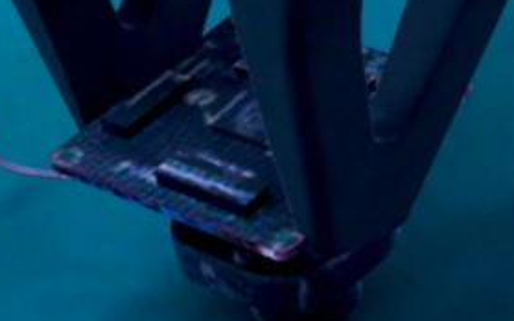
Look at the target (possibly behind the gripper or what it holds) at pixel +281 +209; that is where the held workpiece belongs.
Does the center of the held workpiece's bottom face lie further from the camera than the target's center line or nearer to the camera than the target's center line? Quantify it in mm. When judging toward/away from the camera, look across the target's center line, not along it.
0.3 mm nearer
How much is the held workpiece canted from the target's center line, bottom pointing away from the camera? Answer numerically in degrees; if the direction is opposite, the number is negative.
2
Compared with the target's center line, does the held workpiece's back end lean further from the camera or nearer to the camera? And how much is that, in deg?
2° nearer
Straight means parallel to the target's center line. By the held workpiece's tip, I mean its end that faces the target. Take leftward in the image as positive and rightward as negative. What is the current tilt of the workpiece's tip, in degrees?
2°
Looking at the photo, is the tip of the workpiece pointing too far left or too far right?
It's pointing too far left.
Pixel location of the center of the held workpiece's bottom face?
(262,132)
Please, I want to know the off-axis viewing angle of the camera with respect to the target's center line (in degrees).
54
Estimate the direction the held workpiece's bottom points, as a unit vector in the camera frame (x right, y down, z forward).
[0.12, 0.82, 0.56]
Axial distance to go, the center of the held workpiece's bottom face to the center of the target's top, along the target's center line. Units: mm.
12.1 mm
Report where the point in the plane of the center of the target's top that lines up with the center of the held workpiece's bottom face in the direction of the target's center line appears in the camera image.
(280,210)
